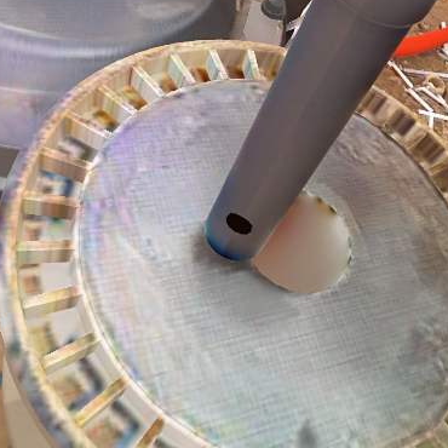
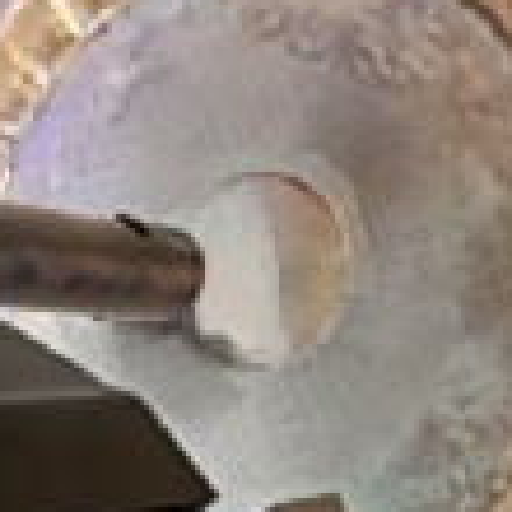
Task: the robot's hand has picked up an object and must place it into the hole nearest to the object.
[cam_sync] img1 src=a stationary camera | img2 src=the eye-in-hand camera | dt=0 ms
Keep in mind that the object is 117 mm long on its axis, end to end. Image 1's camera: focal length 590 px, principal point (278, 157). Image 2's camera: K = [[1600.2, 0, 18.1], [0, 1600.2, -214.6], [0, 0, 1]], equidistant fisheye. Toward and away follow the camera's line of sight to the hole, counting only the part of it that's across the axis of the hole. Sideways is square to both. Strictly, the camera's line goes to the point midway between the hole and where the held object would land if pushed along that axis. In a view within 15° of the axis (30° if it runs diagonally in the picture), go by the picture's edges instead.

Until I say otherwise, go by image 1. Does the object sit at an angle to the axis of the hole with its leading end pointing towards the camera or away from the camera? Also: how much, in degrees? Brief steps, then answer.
If it were straight, the object would be seen about 33° from end-on
It's seen about 33° from end-on
Its back end leans 33 - 33 = 0°
Answer: 0 degrees
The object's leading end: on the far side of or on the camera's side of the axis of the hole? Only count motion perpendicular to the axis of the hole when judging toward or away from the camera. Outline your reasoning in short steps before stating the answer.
Image 1: leading end at (234, 233), hole at (297, 237)
Image 2: leading end at (166, 273), hole at (259, 267)
Let g be the gap along the axis, d the offset away from image 1's camera, and s the offset to the right in image 1
s ≈ -12.2 mm
In image 1 it looks -8.0 mm out along the axis: 0.59 g + 0.8 d + 0.06 s = -8.0
In image 2 it looks 13.2 mm out along the axis: 0.49 g - 0.42 d - 0.76 s = 13.2
Solving: g = 0.1 mm, d = -9.2 mm
Answer: Camera's side
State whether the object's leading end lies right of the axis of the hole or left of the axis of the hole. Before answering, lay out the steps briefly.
Leading end at (234, 233), hole at (297, 237)
Gap along the axis ≈ 0.2 mm
Pushed straight in, it lands at (234, 233)
Its miss has a component of 53.8 px left
Scale that way ≈ 4.43 px/mm
Offset = 53.8 / 4.43 = 12.1 mm
Answer: Left
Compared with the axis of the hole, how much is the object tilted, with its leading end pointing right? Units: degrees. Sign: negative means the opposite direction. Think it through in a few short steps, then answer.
Leading end at (234, 233)
50 mm back along its center line: (322, 80)
If it were straight, that would be at (325, 83)
The difference has a component of 4.5 px left
At about 6.31 px/mm, that's 4.5 / 6.31 = 0.7 mm
Its back end leans asin(0.7 / 50) = 1° that way, so its leading end points right
Answer: 1
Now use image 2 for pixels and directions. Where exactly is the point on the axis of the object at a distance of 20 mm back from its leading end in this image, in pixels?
(84, 264)
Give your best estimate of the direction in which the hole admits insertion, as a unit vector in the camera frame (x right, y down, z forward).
[0.61, 0.29, 0.73]
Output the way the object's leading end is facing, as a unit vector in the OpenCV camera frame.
[0.62, 0.30, 0.72]
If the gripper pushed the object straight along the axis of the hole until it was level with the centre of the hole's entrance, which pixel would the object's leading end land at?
(167, 273)
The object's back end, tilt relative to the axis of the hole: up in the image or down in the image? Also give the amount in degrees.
1 degree up
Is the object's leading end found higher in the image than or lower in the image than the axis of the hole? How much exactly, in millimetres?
2.0 mm lower
